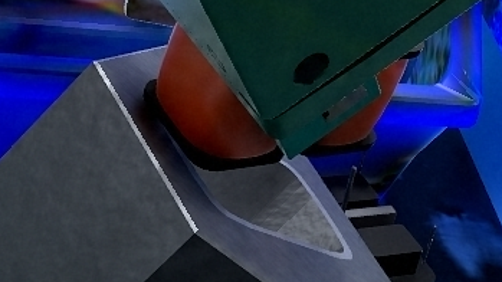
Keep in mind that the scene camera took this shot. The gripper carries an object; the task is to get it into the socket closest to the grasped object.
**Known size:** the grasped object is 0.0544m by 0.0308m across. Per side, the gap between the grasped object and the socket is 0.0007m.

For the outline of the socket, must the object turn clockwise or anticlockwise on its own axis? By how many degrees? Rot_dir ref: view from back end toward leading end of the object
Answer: clockwise, 1°
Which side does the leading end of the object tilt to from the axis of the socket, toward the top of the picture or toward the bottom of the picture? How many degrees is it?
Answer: down, 18°
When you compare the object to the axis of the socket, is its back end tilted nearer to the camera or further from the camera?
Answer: nearer
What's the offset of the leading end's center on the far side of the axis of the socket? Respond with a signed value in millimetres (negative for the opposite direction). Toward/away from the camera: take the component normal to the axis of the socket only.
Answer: -2.2
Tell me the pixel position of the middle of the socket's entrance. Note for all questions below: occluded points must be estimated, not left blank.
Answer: [260, 187]
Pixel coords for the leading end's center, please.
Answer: [261, 118]
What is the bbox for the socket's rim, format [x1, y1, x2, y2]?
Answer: [169, 117, 343, 251]
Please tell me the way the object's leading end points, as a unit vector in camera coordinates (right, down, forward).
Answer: [-0.35, 0.72, 0.60]
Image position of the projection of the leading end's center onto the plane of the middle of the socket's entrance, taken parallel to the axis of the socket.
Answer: [224, 154]
